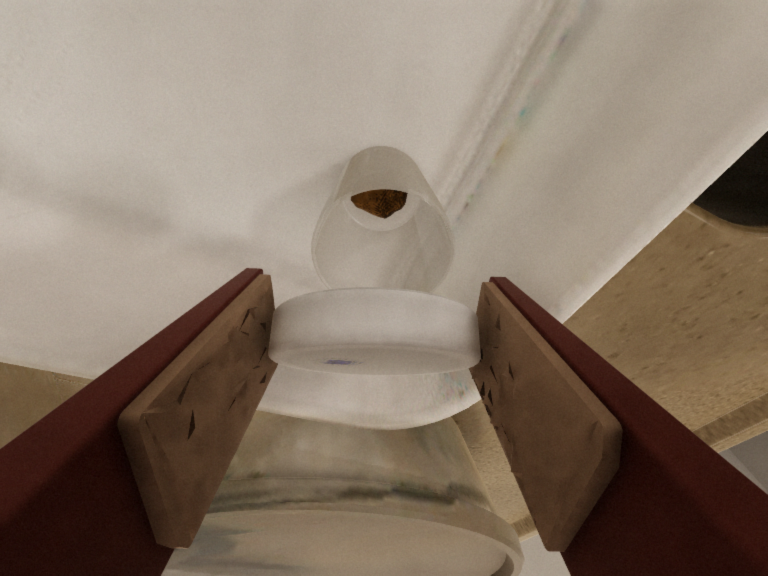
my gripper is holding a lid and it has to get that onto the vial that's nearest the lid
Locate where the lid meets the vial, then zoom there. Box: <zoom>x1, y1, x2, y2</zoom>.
<zoom>220, 170, 590, 540</zoom>
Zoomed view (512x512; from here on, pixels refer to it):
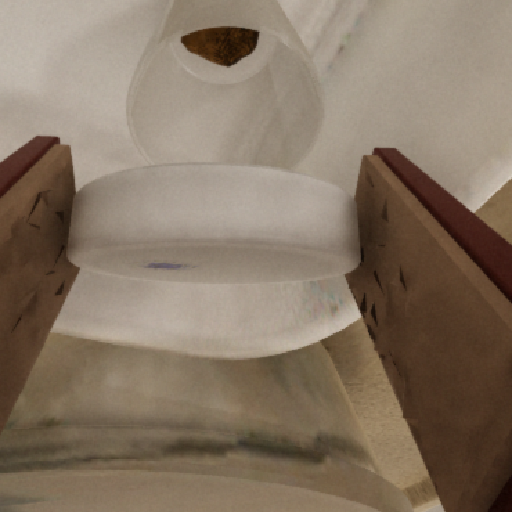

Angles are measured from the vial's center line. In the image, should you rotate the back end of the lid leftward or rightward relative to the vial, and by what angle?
Rightward, 2°

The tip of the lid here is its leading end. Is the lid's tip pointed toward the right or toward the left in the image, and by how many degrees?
Toward the right, 2°

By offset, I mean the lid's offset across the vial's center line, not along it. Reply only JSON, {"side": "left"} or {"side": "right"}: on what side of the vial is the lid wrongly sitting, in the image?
{"side": "left"}

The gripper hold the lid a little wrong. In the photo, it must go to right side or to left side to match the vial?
Right side

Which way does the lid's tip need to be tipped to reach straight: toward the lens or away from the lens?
Away from the lens, by 31°.

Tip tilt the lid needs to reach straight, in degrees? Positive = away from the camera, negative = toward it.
+31°

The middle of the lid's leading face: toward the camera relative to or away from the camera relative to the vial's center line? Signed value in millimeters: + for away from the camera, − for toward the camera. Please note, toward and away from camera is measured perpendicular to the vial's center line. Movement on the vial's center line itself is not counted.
3.9

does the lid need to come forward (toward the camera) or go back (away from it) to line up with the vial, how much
forward, 3.9 mm
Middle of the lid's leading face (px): [216, 212]
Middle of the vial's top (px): [226, 121]
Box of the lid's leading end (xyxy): [74, 160, 356, 240]
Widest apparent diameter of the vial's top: 201 px
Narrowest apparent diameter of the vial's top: 174 px
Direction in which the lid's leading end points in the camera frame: [0.02, -0.92, 0.38]
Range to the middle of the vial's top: 8.3 cm
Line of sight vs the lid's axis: 74 deg

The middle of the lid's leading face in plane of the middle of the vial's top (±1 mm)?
No
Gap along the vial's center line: 22.3 mm
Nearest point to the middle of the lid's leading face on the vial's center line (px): [228, 194]
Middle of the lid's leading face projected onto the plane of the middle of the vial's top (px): [216, 137]
